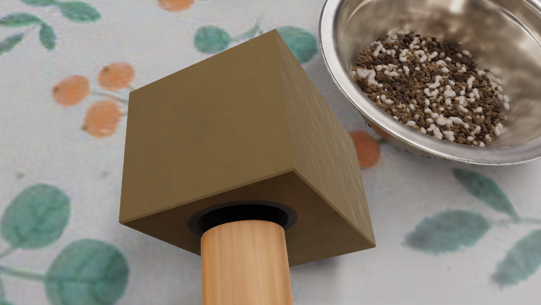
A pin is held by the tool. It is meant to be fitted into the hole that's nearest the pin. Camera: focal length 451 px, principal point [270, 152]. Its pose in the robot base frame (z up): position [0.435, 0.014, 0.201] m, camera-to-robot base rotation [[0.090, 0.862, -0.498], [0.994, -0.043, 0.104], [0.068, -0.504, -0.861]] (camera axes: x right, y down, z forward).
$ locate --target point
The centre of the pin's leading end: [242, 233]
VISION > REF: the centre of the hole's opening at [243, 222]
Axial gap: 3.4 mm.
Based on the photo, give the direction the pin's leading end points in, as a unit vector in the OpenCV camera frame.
[-0.11, -0.88, 0.46]

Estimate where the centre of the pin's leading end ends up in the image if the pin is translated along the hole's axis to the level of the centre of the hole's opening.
[242, 223]

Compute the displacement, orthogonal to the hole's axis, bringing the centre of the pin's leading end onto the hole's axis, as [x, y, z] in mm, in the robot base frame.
[0.0, 0.3, 0.3]

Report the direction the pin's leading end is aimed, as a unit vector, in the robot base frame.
[-1.00, -0.02, 0.04]

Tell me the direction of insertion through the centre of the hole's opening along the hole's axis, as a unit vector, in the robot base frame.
[-1.00, 0.00, 0.00]

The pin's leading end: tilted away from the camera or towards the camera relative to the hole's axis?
towards

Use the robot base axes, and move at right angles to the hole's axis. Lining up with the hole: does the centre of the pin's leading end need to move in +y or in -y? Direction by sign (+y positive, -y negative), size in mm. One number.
0.3
